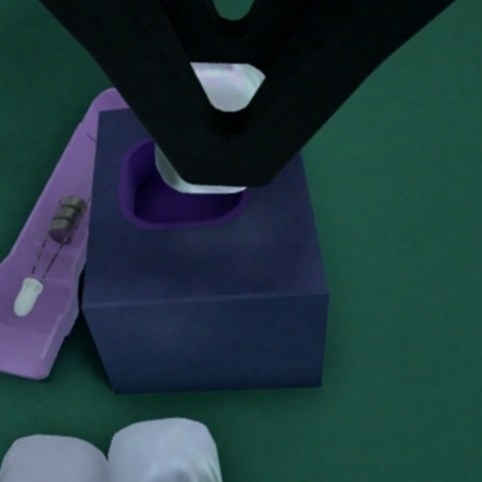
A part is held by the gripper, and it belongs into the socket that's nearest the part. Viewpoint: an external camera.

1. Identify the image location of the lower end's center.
(207, 163)
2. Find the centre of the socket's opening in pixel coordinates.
(182, 176)
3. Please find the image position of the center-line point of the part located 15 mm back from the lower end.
(210, 103)
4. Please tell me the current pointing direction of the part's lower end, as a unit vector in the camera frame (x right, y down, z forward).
[0.06, 0.68, 0.73]
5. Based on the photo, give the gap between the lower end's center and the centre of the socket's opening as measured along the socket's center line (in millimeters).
6.8 mm
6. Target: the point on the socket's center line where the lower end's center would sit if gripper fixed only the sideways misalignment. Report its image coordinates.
(179, 153)
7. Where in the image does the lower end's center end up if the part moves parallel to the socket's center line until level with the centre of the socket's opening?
(209, 187)
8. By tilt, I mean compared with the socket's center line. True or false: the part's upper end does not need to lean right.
true
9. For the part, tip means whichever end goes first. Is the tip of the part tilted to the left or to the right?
The tip is tilted to the left.
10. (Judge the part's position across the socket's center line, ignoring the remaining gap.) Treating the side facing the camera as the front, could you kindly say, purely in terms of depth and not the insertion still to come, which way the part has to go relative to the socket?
Toward the back
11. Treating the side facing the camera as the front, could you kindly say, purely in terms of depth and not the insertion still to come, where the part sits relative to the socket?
In front of it
